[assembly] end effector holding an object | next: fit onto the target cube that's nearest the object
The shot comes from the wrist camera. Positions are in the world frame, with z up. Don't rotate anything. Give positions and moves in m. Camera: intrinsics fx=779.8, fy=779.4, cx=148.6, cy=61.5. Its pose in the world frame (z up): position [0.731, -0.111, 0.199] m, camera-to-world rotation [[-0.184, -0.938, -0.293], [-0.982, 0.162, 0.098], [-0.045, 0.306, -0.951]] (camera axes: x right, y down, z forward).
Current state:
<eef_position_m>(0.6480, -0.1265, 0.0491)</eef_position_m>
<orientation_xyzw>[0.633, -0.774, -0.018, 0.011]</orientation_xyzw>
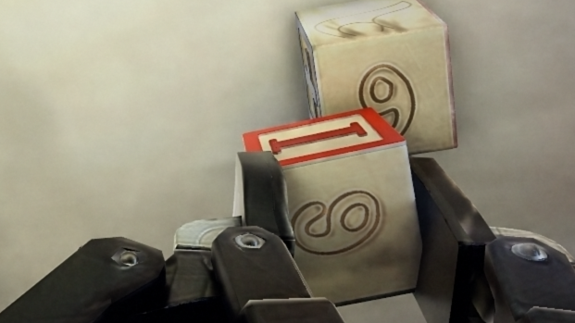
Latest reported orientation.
[0.633, -0.774, -0.018, 0.011]
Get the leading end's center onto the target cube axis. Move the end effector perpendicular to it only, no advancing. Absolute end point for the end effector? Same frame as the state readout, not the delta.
(0.6637, -0.1449, 0.0491)
